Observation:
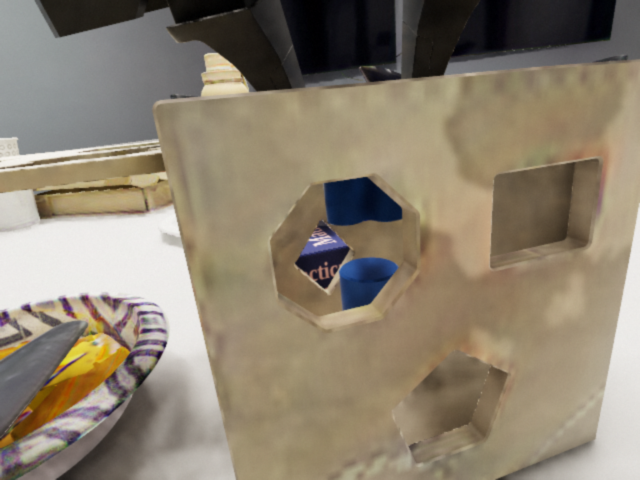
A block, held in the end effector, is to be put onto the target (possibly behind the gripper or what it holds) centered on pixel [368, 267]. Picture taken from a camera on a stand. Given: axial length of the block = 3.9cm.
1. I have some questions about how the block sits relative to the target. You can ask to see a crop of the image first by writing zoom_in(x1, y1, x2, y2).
zoom_in(280, 140, 450, 310)
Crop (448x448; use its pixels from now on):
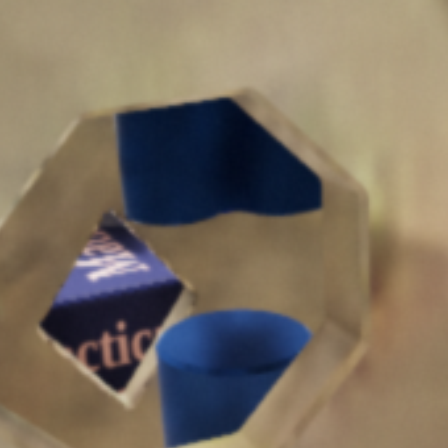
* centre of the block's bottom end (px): (226, 191)
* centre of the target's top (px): (233, 336)
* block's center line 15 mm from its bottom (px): (220, 109)
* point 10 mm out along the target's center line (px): (230, 285)
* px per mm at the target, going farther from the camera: 2.2
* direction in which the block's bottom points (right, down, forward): [0.11, 0.94, 0.33]
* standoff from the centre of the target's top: 26.0 mm
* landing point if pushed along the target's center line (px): (234, 324)
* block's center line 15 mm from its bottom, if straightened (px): (221, 108)
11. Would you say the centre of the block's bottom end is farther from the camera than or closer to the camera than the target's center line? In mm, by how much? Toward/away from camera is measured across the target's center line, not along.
farther, 5.9 mm
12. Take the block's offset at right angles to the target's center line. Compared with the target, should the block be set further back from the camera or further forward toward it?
Further forward
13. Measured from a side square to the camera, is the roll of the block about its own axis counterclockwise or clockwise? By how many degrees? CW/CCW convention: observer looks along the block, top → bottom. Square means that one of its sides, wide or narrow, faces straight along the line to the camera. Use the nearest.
counterclockwise, 3°
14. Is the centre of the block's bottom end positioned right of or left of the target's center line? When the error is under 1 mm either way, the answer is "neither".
neither
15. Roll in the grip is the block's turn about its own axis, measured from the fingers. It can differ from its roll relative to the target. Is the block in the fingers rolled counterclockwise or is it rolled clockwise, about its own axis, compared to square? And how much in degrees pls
counterclockwise, 3°
